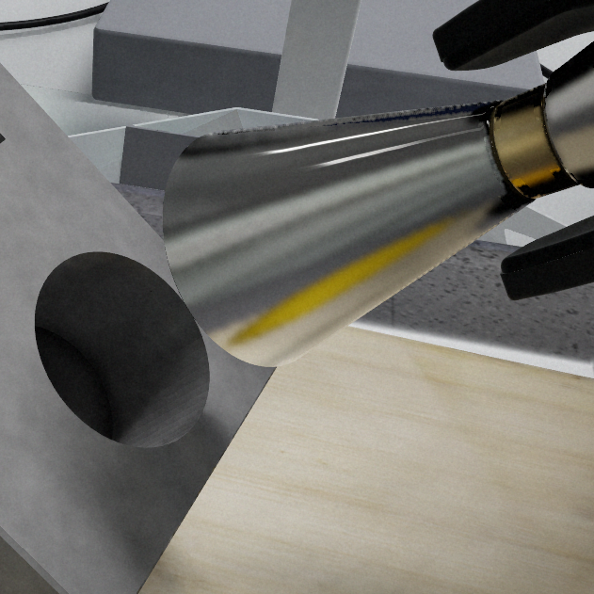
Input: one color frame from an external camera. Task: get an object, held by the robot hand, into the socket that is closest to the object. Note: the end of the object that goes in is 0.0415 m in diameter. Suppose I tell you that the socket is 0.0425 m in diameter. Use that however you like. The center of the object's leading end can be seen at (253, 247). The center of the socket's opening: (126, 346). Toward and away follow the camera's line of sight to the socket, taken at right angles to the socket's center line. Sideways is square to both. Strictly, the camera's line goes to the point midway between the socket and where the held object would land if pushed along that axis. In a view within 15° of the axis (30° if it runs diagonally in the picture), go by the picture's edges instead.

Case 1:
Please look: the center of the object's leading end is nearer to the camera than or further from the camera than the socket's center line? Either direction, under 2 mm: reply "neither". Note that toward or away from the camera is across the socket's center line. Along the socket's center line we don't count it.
neither
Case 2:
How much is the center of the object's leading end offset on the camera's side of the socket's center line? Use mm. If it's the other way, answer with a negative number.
-1
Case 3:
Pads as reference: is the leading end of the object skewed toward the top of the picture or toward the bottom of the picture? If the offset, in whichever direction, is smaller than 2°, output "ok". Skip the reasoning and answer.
ok
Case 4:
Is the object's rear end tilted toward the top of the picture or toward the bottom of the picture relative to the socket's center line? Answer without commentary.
down
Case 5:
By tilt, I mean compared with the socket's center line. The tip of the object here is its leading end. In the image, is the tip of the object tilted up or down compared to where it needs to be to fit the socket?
up
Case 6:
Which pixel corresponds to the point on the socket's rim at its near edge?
(58, 394)
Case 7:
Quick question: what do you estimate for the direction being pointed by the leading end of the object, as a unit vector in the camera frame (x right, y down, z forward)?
[-0.62, 0.17, 0.77]
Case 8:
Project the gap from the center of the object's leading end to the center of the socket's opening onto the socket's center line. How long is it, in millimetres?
39 mm
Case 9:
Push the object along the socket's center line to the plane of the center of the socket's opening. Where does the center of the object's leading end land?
(125, 336)
